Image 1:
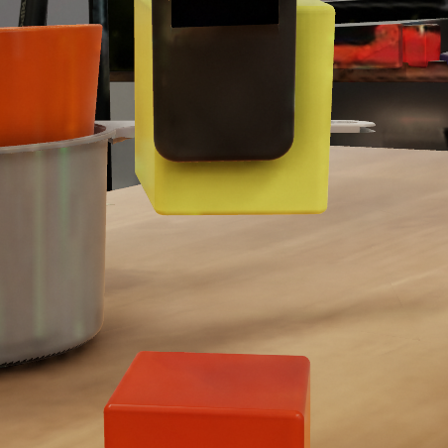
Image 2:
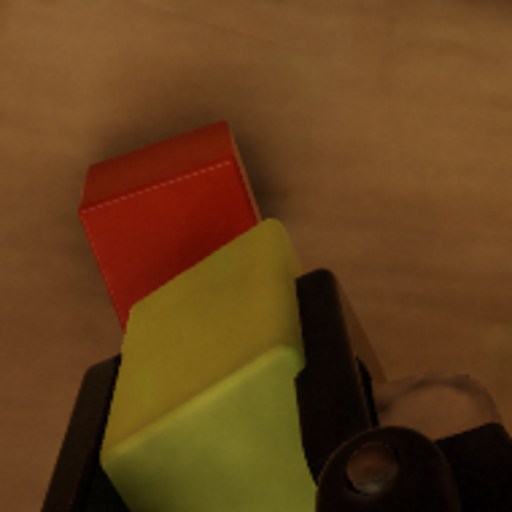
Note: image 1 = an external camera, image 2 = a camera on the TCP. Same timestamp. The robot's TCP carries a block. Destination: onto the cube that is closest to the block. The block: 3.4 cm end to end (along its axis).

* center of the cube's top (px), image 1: [212, 377]
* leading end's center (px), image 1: [224, 195]
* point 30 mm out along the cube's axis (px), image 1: [208, 207]
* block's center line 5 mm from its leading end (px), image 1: [225, 167]
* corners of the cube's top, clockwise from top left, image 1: [135, 349], [309, 352], [303, 410], [101, 405]
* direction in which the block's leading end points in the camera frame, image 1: [0.01, 0.95, 0.30]
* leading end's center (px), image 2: [239, 331]
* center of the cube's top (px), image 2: [182, 257]
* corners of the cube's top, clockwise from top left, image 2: [73, 211], [234, 154], [286, 301], [131, 356]
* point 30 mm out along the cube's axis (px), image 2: [187, 334]
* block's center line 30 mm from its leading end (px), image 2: [241, 471]
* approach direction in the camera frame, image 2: [-0.07, -0.16, 0.98]
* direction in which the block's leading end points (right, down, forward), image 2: [0.01, -0.24, 0.97]
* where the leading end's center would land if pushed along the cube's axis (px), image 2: [224, 252]
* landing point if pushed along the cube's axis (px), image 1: [228, 364]
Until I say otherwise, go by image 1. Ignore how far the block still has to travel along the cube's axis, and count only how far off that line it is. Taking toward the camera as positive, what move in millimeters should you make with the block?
7.9 mm
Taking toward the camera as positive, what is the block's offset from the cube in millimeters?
-7.9 mm
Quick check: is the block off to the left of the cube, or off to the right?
It's off to the right.
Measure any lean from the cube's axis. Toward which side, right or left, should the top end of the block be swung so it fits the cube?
left
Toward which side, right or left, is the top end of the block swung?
right
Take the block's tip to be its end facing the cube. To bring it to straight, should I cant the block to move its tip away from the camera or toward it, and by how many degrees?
Tip toward the camera, 6.7°
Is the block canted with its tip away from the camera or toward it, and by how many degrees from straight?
Tip away from the camera, 6.7°
